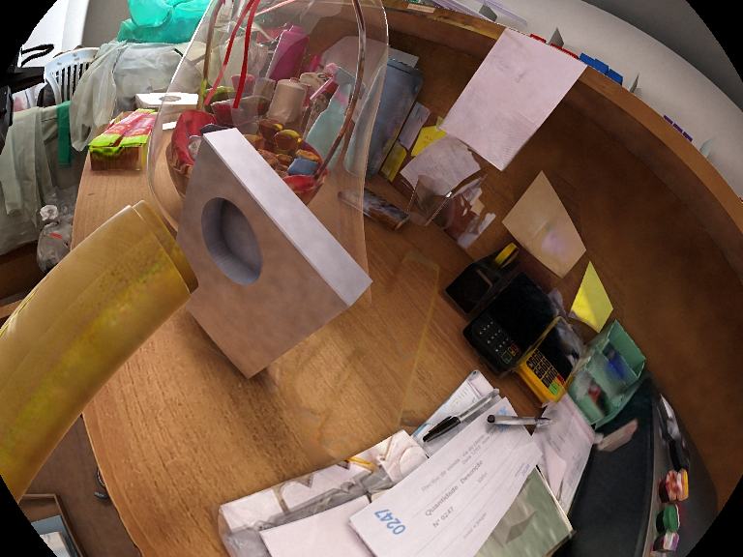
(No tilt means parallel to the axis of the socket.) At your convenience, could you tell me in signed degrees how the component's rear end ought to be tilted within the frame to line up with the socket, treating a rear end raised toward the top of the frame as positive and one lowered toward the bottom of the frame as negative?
+9.0°
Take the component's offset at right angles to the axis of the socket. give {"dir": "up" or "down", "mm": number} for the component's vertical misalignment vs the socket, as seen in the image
{"dir": "up", "mm": 12}
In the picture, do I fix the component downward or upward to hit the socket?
Fix it downward in the picture.
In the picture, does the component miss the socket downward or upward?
It misses upward in the picture.
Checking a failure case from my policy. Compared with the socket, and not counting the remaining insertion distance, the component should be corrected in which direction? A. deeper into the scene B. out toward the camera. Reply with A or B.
A
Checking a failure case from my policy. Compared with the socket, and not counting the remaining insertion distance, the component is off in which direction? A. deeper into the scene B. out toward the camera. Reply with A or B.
B
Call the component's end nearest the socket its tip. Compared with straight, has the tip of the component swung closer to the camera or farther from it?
closer
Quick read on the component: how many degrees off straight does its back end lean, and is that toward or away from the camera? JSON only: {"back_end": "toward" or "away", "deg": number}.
{"back_end": "away", "deg": 12.2}
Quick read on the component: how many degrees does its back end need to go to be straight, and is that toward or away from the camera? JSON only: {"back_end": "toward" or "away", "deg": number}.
{"back_end": "toward", "deg": 12.2}
